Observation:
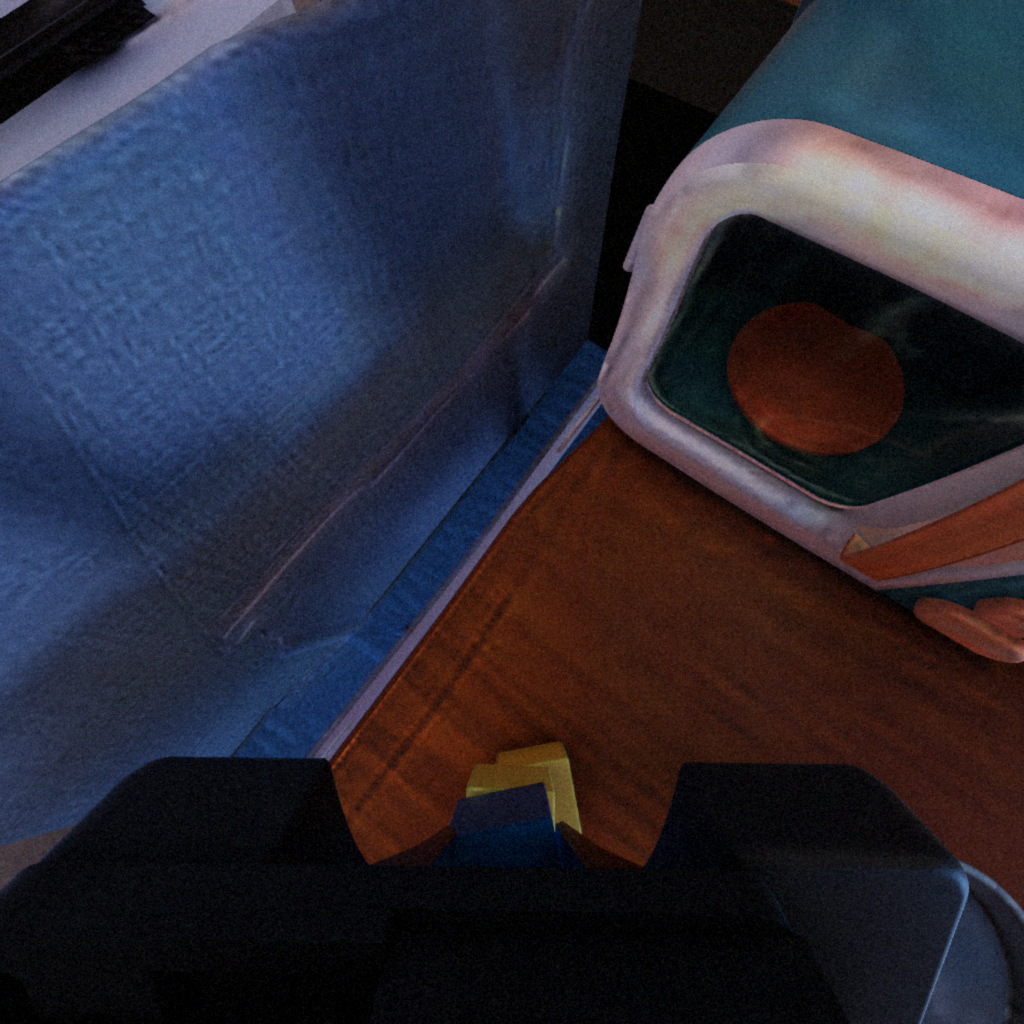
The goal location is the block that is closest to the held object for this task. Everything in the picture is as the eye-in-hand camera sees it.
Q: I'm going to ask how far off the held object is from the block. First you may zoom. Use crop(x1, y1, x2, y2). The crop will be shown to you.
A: crop(360, 730, 600, 970)
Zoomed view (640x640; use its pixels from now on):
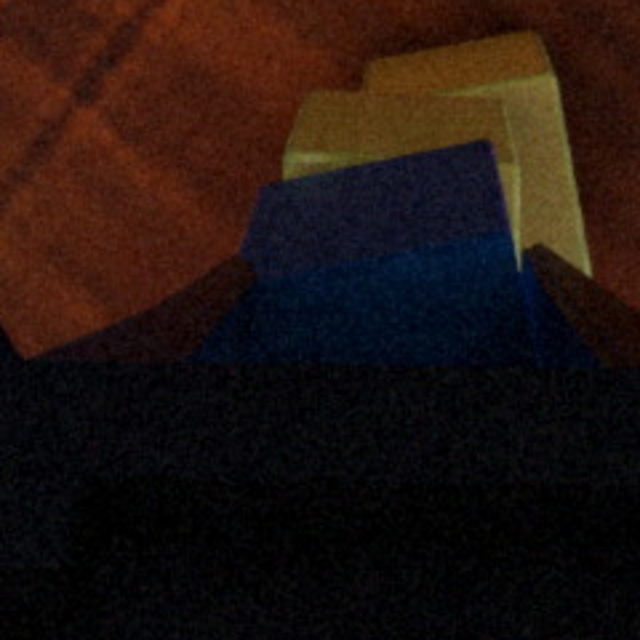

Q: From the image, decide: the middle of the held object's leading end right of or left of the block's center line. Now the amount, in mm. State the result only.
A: 0.4 mm left

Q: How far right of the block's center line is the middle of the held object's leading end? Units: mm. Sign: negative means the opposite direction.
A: -0.4

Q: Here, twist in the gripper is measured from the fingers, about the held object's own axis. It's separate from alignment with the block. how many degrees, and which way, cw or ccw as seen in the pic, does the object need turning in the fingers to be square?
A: 11.0° cw

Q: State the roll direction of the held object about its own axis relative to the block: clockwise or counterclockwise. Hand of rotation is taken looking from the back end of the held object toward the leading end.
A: counterclockwise

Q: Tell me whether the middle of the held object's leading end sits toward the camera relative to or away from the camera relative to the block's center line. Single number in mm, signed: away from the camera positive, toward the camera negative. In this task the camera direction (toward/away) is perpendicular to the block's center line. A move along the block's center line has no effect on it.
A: -0.6

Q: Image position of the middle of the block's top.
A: (399, 302)

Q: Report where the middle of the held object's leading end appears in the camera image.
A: (397, 298)

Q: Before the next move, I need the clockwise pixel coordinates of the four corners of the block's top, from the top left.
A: (281, 153), (520, 155), (525, 461), (272, 457)

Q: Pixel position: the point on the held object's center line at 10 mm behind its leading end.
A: (396, 339)

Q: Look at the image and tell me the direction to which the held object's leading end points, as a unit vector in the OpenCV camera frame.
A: [0.00, 0.25, 0.97]

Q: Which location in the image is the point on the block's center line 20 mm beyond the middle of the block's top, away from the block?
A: (396, 388)

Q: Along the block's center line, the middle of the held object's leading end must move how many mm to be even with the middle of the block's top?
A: 0.6 mm

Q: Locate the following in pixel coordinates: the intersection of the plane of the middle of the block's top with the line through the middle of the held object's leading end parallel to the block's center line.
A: (397, 295)

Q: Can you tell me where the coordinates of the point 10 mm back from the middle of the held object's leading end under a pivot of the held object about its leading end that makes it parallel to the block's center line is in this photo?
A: (395, 338)
